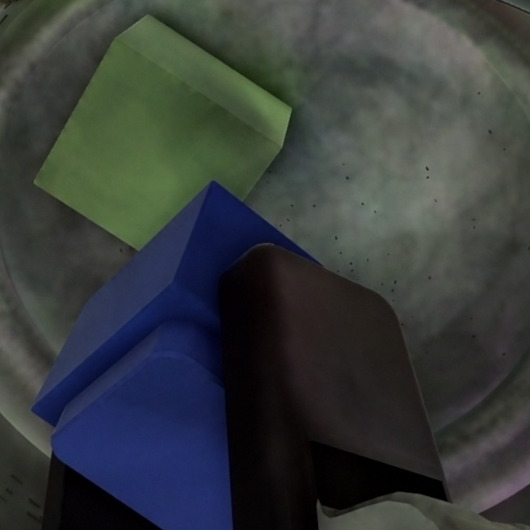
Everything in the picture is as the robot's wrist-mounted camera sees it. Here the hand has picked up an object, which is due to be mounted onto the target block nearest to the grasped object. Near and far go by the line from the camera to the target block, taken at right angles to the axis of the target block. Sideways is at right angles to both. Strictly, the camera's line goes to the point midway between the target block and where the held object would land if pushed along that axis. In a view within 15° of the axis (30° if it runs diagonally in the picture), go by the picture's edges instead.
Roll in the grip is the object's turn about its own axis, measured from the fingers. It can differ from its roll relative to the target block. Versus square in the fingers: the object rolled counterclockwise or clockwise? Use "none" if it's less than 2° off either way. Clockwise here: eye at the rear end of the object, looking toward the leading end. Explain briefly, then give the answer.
Across its leading end, its midline runs from (143, 245) to (318, 376)
Square in the fingers, that would run from (143, 245) to (319, 375)
So it's rolled about 1° clockwise
=> none
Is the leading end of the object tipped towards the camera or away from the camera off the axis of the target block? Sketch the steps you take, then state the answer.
Leading end at (233, 312)
20 mm back along its center line: (199, 437)
If it were straight, that would be at (205, 421)
The difference has a component of 18.9 px away from the camera
At about 6.64 px/mm, that's 18.9 / 6.64 = 2.8 mm
Its rear end leans asin(2.8 / 20) = 8° that way, so its leading end points towards the camera
=> towards
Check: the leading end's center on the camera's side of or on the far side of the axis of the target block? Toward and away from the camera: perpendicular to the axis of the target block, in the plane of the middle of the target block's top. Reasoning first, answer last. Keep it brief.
Leading end at (233, 312), target block at (151, 166)
Gap along the axis ≈ 21.4 mm
Pushed straight on, it lands at (253, 233)
Its miss has a component of 21.2 px away from the camera
Scale that way ≈ 5.21 px/mm
Offset = 21.2 / 5.21 = 4.1 mm
=> far side
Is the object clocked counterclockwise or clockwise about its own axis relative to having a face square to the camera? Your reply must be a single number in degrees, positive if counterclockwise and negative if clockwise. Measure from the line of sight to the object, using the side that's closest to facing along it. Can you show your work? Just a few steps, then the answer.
Across its leading end, its midline runs from (143, 245) to (318, 376)
Square to the camera, that would run from (125, 280) to (344, 345)
So it's rolled about 28° clockwise
=> -28
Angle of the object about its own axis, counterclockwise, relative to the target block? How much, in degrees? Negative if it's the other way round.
-8
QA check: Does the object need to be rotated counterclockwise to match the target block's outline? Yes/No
Yes
